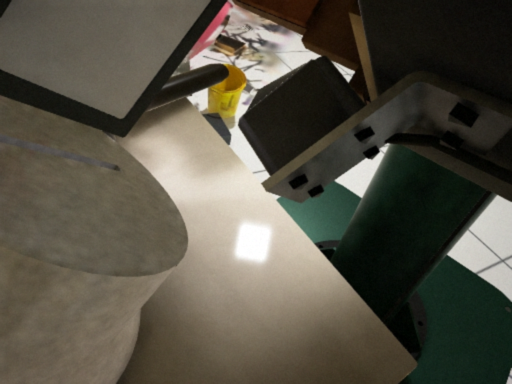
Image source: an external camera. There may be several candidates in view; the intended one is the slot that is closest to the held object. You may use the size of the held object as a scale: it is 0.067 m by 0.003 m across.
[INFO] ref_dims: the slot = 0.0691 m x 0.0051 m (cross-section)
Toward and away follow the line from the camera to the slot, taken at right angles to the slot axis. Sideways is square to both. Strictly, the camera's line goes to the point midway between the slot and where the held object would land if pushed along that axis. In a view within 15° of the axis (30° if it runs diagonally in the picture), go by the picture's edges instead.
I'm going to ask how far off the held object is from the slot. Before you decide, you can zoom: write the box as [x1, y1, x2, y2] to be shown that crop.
[0, 0, 290, 290]
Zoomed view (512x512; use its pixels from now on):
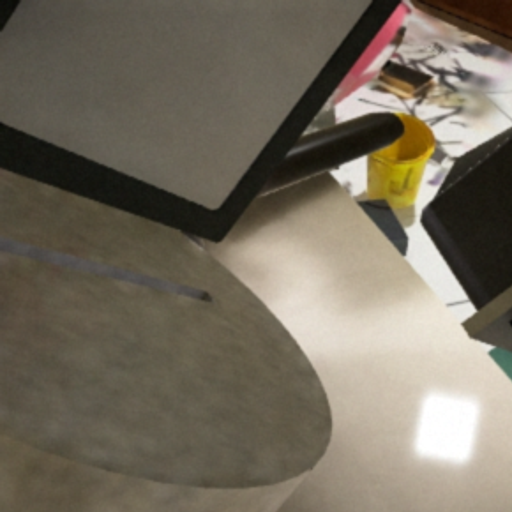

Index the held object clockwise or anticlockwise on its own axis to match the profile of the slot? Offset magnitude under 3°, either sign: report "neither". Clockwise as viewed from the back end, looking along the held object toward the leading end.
neither

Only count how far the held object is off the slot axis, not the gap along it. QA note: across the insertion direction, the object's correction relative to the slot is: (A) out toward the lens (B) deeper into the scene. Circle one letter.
B

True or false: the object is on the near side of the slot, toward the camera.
True
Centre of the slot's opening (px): (91, 266)
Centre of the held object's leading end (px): (89, 196)
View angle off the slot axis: 68.2°
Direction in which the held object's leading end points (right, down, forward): [-0.64, 0.75, 0.16]
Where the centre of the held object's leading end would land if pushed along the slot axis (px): (46, 257)
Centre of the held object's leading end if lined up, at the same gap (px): (132, 210)
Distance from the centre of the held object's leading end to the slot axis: 10 mm
